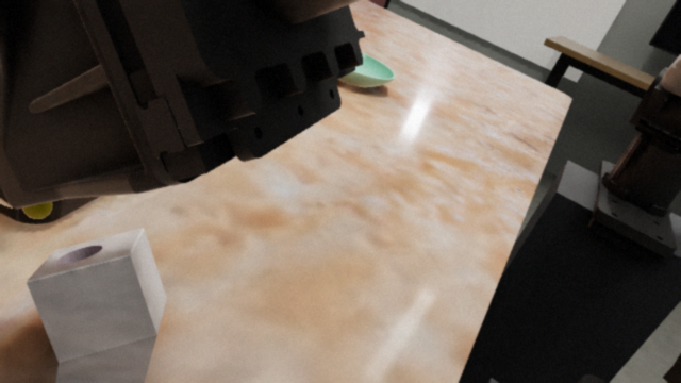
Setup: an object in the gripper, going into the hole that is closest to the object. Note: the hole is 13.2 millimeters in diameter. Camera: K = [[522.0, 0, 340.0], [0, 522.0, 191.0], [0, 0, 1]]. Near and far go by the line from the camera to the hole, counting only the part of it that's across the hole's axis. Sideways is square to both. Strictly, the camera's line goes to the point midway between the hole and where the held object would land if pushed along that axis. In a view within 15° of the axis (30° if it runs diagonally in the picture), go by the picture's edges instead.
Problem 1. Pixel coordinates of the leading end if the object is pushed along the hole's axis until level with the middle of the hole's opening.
(57, 257)
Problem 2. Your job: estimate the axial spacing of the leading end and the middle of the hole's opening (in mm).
13
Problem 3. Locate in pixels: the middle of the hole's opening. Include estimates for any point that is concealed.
(79, 254)
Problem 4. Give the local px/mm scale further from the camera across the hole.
0.8
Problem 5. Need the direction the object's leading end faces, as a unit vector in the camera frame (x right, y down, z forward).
[0.21, 0.93, 0.29]
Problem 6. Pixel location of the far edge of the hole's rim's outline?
(77, 249)
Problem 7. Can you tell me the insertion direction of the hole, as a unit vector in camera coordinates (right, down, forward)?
[0.20, 0.94, 0.27]
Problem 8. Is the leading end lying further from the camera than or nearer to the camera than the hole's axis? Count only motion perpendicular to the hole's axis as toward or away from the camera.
Further
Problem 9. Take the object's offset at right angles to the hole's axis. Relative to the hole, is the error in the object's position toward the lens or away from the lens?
Away from the lens
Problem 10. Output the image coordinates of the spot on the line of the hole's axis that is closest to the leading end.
(65, 214)
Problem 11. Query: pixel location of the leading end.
(42, 218)
